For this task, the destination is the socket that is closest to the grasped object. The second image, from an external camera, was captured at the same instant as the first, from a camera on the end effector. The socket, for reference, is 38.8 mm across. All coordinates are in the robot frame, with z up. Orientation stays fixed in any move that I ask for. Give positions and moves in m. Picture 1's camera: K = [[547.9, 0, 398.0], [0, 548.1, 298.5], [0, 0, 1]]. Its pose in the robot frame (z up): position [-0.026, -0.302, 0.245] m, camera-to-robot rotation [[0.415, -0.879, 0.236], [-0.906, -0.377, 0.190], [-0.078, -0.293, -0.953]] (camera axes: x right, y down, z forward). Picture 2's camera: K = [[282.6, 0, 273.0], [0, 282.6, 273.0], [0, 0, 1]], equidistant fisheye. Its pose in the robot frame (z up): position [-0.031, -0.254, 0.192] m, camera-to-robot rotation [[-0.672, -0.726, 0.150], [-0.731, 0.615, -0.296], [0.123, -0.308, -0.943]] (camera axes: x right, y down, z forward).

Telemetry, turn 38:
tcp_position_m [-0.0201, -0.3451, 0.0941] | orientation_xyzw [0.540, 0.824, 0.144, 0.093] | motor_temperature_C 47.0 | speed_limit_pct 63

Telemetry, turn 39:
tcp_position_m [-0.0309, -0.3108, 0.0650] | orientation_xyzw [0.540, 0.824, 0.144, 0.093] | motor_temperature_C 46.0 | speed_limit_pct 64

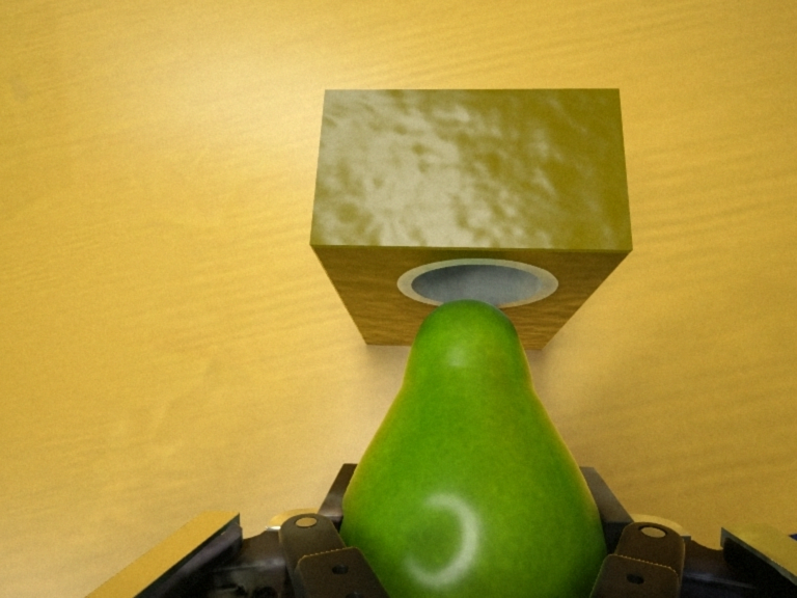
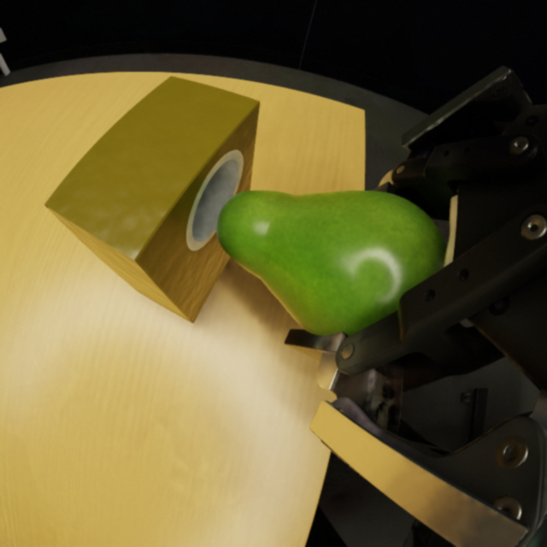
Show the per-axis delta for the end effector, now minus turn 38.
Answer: [-0.0108, 0.0343, -0.0291]
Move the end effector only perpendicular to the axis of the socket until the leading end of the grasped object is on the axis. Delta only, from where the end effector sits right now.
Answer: [0.0010, -0.0024, 0.0052]
